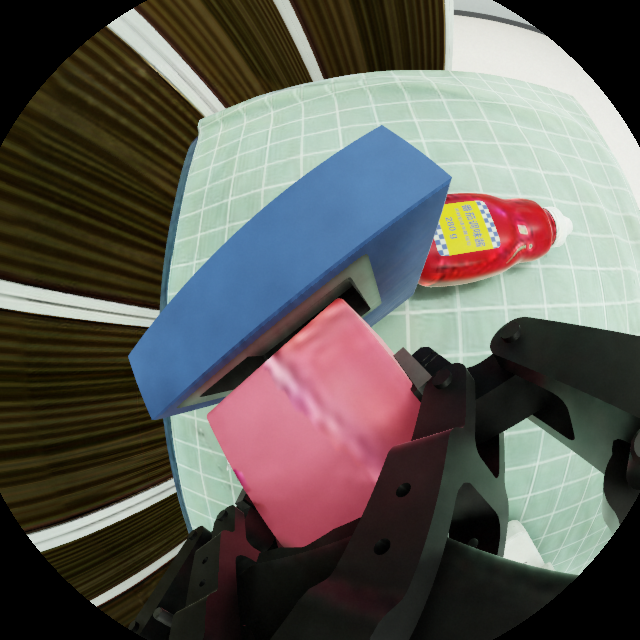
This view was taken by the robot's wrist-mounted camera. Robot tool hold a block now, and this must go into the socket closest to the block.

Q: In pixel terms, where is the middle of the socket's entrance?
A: (300, 346)
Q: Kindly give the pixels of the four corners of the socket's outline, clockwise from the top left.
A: (197, 397), (349, 275), (370, 309), (277, 378)
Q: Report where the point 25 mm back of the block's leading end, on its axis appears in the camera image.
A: (335, 414)
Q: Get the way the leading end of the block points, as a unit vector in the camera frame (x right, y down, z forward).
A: [-0.55, -0.72, 0.42]
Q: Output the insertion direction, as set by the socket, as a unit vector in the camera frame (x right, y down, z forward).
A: [-0.56, -0.79, 0.25]
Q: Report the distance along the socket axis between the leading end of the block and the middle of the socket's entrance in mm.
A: 9.9 mm
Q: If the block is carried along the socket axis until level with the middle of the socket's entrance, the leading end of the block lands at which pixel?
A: (293, 352)
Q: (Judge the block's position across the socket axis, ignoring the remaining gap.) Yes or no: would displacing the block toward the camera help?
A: Yes
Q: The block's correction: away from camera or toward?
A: Toward the camera.
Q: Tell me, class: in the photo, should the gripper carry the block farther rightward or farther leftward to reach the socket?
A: It should carry it farther rightward.
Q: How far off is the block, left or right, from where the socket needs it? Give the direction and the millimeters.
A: 4.3 mm left
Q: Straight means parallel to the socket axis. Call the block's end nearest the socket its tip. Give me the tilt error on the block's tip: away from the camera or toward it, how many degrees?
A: Away from the camera, 11°
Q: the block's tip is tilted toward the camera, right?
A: no
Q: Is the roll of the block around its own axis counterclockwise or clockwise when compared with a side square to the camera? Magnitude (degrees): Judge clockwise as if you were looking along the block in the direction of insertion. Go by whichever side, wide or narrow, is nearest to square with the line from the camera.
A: 20° counterclockwise
